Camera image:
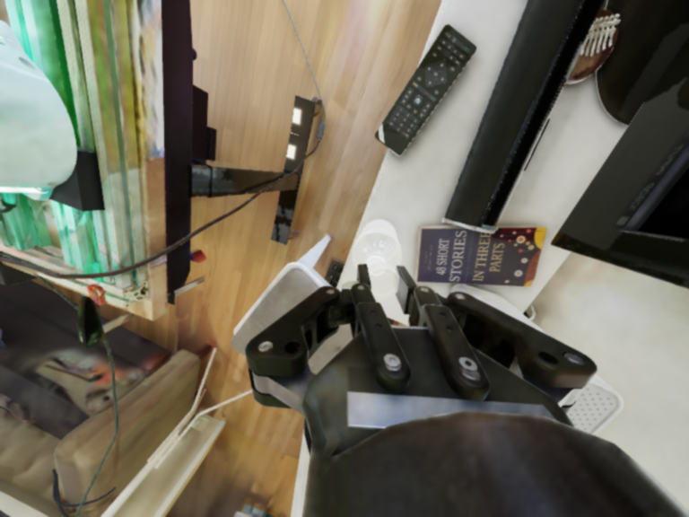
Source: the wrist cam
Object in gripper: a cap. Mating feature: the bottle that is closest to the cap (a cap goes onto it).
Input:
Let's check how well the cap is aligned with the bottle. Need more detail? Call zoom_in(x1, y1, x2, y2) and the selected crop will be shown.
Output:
zoom_in(330, 220, 430, 320)
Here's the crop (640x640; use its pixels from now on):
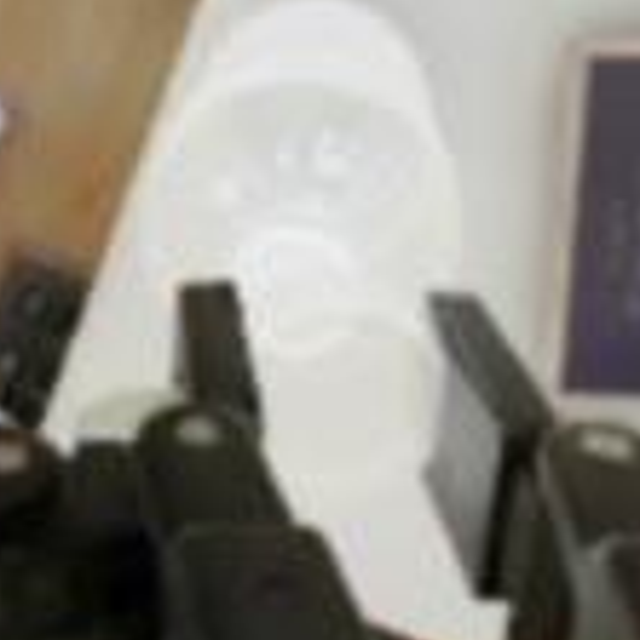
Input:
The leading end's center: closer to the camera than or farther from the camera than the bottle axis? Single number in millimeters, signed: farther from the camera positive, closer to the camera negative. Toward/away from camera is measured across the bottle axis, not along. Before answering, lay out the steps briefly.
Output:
Leading end at (322, 374), bottle at (293, 299)
Gap along the axis ≈ 53.2 mm
Pushed straight on, it lands at (325, 249)
Its miss has a component of 51.7 px closer to the camera
Scale that way ≈ 5.64 px/mm
Offset = 51.7 / 5.64 = 9.2 mm
So: -9.2
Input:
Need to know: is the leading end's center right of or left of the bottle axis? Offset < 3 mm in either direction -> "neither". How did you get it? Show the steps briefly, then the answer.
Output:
Leading end at (322, 374), bottle at (293, 299)
Gap along the axis ≈ 53.2 mm
Pushed straight on, it lands at (325, 249)
Its miss has a component of 29.3 px right
Scale that way ≈ 6.09 px/mm
Offset = 29.3 / 6.09 = 4.8 mm
So: right
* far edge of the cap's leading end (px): (317, 472)
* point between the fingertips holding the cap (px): (318, 358)
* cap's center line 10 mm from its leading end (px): (336, 405)
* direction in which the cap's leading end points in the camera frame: [0.01, -0.29, 0.96]
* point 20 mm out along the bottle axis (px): (289, 342)
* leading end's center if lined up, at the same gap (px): (281, 436)
